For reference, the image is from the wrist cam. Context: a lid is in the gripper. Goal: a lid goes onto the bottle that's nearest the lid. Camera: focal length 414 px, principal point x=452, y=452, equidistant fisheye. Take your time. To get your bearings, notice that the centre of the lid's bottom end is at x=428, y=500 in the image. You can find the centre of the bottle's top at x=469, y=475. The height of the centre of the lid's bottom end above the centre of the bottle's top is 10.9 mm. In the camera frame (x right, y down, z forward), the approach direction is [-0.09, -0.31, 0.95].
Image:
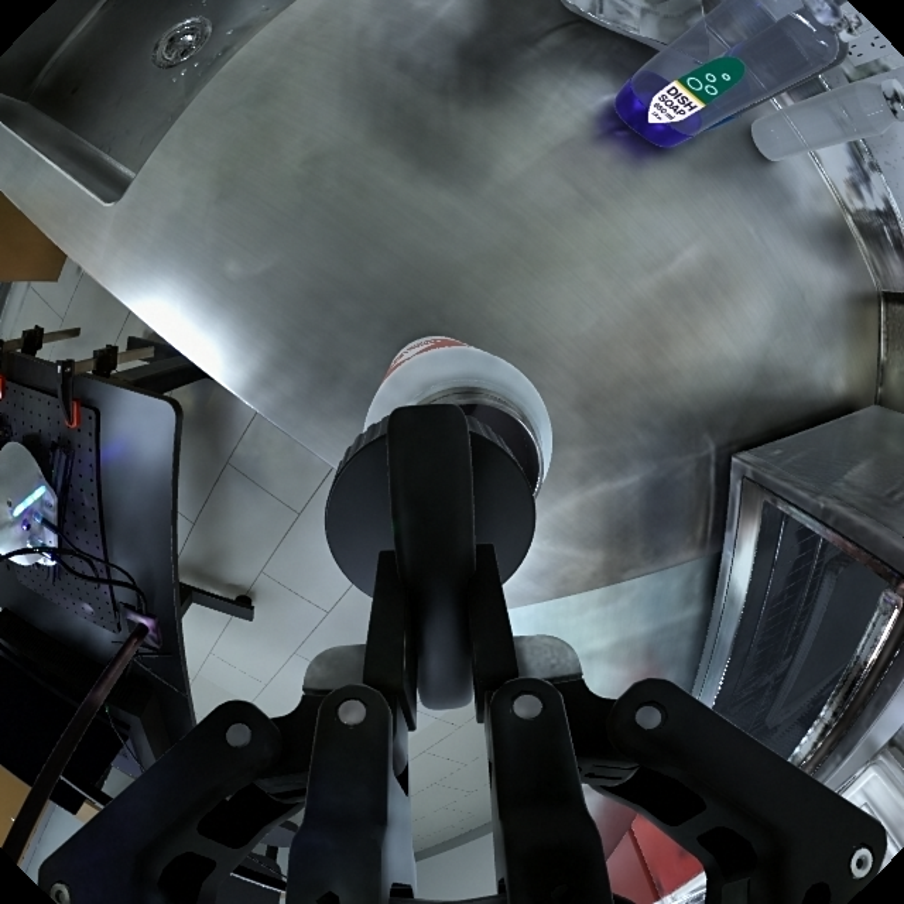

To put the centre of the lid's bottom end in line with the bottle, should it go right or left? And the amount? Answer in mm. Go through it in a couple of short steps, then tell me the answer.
Leading end at x=428, y=500, bottle at x=469, y=475
Gap along the axis ≈ 10.9 mm
Pushed straight on, it lands at x=427, y=488
Its miss has a component of 44.6 px left
Scale that way ≈ 2.62 px/mm
Offset = 44.6 / 2.62 = 17.0 mm
So: right, 17.0 mm
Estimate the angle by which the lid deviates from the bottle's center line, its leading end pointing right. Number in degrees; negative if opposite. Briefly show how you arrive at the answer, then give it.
Leading end at x=428, y=500
50 mm back along its center line: x=436, y=584
If it were straight, that would be at x=436, y=582
The difference has a component of 1.0 px left
At about 3.97 px/mm, that's 1.0 / 3.97 = 0.3 mm
Its tail end leans asin(0.3 / 50) = 0° that way
So: 0
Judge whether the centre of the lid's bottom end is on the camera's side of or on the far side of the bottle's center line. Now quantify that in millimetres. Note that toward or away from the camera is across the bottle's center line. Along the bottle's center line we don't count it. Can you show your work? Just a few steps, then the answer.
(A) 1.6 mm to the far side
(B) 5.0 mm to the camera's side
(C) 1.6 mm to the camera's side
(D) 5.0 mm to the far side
Leading end at x=428, y=500, bottle at x=469, y=475
Gap along the axis ≈ 10.9 mm
Pushed straight on, it lands at x=427, y=488
Its miss has a component of 3.8 px away from the camera
Scale that way ≈ 2.42 px/mm
Offset = 3.8 / 2.42 = 1.6 mm
So: A
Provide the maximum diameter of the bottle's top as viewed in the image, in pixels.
153 px
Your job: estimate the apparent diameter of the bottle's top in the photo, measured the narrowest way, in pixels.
141 px
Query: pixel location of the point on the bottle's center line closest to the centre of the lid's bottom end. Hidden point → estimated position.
x=473, y=486
